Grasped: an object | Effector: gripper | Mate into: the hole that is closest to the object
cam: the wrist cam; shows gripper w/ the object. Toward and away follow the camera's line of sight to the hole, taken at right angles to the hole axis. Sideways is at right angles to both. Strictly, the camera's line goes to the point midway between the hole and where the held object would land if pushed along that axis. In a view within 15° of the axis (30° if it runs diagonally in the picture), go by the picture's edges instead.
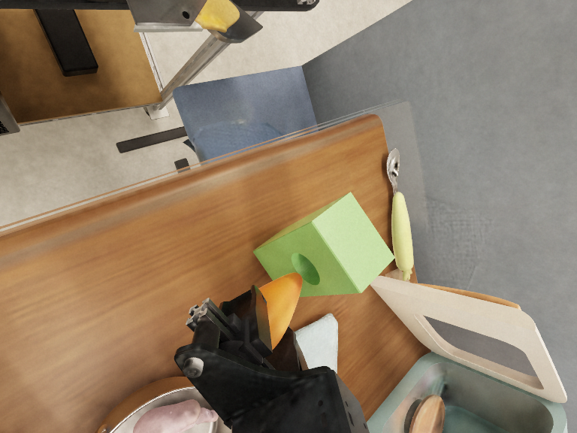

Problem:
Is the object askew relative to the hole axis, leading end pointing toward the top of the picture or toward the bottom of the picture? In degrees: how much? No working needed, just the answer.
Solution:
up, 7.7°

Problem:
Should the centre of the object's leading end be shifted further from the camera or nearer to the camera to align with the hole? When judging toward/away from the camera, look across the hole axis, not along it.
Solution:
nearer

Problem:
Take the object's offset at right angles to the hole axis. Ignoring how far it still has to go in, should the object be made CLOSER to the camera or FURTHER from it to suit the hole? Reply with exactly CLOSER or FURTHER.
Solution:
CLOSER
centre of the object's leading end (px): x=299, y=274
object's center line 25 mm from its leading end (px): x=274, y=303
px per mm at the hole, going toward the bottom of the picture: 1.6
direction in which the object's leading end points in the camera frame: [0.62, -0.60, 0.51]
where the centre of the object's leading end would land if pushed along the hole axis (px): x=303, y=270
